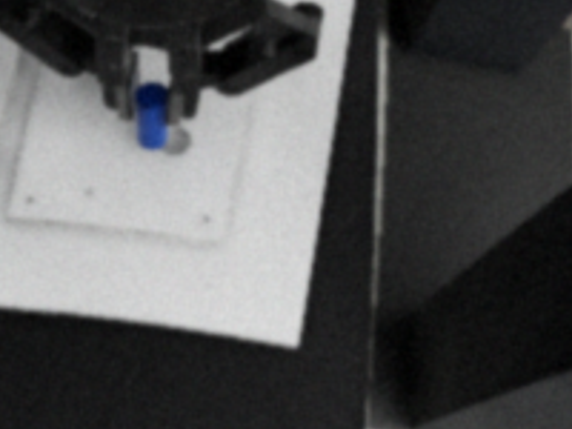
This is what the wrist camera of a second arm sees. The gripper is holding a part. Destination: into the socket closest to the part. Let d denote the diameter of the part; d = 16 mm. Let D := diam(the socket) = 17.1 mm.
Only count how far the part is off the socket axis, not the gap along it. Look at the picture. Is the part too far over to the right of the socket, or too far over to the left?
left
